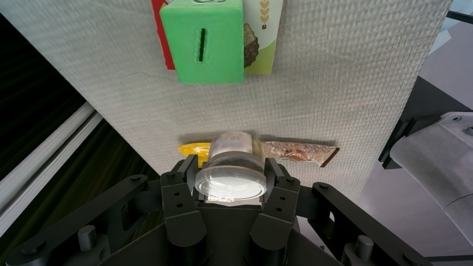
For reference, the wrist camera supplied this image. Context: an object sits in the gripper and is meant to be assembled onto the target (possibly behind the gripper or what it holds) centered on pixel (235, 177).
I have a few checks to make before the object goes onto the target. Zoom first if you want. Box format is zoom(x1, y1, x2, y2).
zoom(150, 90, 300, 240)
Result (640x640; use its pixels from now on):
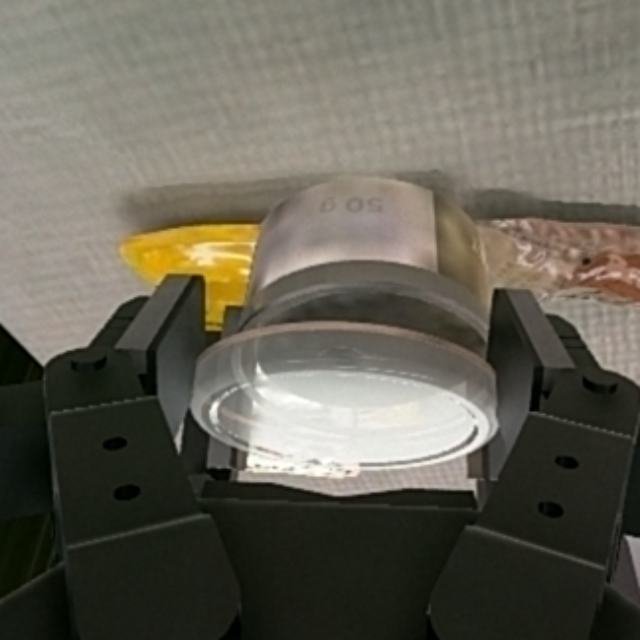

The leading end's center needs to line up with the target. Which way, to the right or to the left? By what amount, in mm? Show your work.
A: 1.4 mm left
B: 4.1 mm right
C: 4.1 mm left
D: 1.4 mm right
Leading end at (346, 388), target at (366, 372)
Gap along the axis ≈ 7.4 mm
Pushed straight on, it lands at (348, 358)
Its miss has a component of 18.9 px to the left
Scale that way ≈ 4.64 px/mm
Offset = 18.9 / 4.64 = 4.1 mm
Final answer: B

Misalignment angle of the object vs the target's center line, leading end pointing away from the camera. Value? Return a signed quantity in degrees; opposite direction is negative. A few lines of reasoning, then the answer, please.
If it were straight, the object would be seen about 59° from end-on
It's seen about 69° from end-on
Its rear end leans 69 - 59 = 10° further from the camera, so its leading end points nearer to the camera
Final answer: -10

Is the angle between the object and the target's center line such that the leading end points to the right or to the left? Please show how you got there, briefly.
Leading end at (346, 388)
10 mm back along its center line: (344, 437)
If it were straight, that would be at (345, 433)
The difference has a component of 1.4 px to the left
At about 5.07 px/mm, that's 1.4 / 5.07 = 0.3 mm
Its rear end leans asin(0.3 / 10) = 2° that way, so its leading end points to the right
Final answer: Right

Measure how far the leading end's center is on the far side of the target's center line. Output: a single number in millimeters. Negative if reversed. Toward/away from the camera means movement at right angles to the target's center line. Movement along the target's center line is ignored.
-5.5

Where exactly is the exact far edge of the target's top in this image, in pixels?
(363, 440)

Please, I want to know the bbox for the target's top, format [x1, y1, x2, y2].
[231, 287, 502, 439]

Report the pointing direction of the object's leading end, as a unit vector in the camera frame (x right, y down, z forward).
[0.04, -0.81, 0.59]
